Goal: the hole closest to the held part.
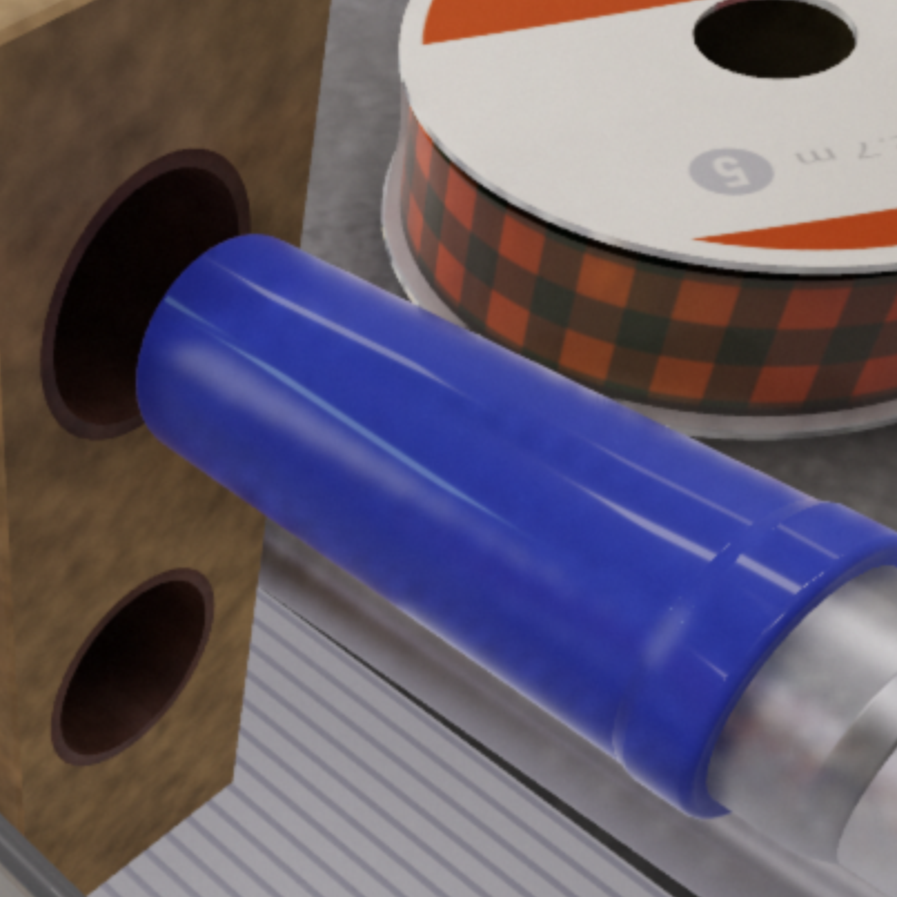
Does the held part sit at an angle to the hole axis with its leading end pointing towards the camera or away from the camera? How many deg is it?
9° away
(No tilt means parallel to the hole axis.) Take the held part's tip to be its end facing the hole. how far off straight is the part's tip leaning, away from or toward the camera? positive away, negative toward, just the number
+9°
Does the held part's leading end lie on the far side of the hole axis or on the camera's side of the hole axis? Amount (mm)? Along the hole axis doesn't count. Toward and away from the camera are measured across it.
0.3 mm to the camera's side
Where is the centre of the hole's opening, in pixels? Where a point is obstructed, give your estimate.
[148, 302]
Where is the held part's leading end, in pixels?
[218, 343]
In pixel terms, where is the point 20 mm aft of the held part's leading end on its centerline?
[424, 464]
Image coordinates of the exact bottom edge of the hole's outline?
[85, 421]
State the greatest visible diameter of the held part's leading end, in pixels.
234
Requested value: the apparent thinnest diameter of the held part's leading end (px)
145
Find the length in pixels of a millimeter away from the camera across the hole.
7.8
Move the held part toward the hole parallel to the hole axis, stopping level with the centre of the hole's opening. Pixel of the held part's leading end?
[146, 302]
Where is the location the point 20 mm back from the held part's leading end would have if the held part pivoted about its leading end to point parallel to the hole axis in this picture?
[446, 473]
